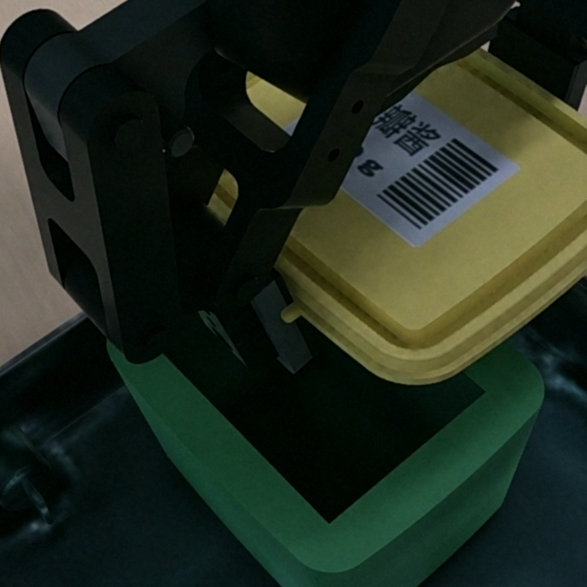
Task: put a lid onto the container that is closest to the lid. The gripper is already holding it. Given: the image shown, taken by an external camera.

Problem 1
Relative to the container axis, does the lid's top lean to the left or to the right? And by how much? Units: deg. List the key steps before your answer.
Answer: Bottom at (385, 179)
10 mm back along its center line: (384, 146)
If it were straight, that would be at (384, 145)
The difference has a component of 0.0 px to the left
At about 5.02 px/mm, that's 0.0 / 5.02 = 0.0 mm
Its top leans asin(0.0 / 10) = 0° that way
So: 0°
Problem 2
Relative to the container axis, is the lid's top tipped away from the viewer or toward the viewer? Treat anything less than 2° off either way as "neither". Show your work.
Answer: Bottom at (385, 179)
10 mm back along its center line: (384, 146)
If it were straight, that would be at (384, 145)
The difference has a component of 0.6 px toward the viewer
At about 3.64 px/mm, that's 0.6 / 3.64 = 0.2 mm
Its top leans asin(0.2 / 10) = 1° that way, so its bottom points away from the viewer
So: neither
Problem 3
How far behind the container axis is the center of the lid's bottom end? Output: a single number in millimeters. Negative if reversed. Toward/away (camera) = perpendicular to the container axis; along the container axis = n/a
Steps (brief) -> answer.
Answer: Bottom at (385, 179), container at (317, 361)
Gap along the axis ≈ 34.8 mm
Pushed straight on, it lands at (387, 279)
Its miss has a component of 77.5 px away from the viewer
Scale that way ≈ 3.65 px/mm
Offset = 77.5 / 3.65 = 21.2 mm
So: 21.2
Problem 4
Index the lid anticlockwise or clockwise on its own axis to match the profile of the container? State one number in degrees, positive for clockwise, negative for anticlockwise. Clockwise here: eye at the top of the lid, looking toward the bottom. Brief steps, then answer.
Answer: Across its bottom, its midline runs from (242, 283) to (514, 84)
Matched to the container, that would run from (239, 280) to (517, 86)
So it's rolled about 1° anticlockwise
So: 1
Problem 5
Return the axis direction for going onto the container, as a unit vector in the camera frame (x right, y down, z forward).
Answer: [0.11, 0.62, 0.77]
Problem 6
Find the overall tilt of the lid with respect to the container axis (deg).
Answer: 1
